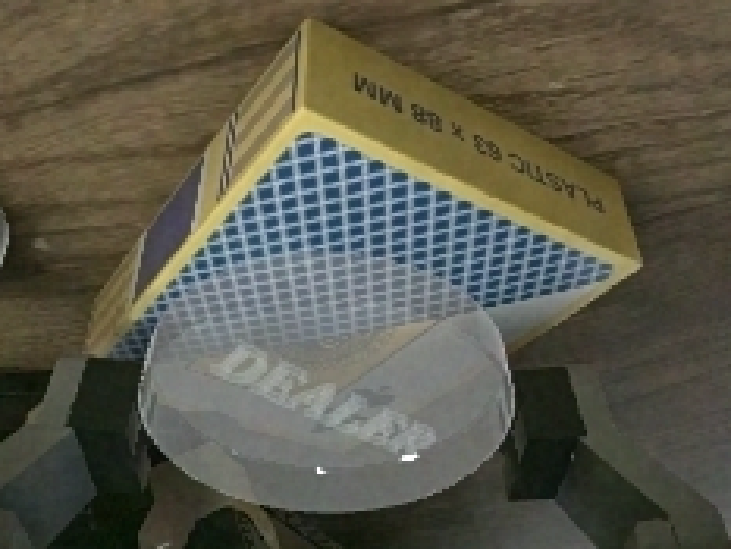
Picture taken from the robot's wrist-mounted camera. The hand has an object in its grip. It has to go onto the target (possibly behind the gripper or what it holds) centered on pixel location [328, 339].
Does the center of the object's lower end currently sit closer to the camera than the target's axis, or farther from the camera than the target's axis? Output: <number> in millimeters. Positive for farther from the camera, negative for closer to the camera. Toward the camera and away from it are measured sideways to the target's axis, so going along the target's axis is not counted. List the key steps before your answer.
Leading end at (326, 379), target at (328, 339)
Gap along the axis ≈ 8.4 mm
Pushed straight on, it lands at (327, 337)
Its miss has a component of 2.3 px closer to the camera
Scale that way ≈ 2.82 px/mm
Offset = 2.3 / 2.82 = 0.8 mm
Answer: -0.8
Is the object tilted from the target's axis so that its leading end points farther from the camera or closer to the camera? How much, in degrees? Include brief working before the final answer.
If it were straight, the object would be seen about 63° from end-on
It's seen about 52° from end-on
Its back end leans 63 - 52 = 11° closer to the camera, so its leading end points farther from the camera
Answer: Farther, 11°
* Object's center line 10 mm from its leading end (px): (326, 427)
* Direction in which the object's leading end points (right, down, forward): [-0.03, -0.50, 0.86]
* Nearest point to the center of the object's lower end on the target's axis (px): (328, 381)
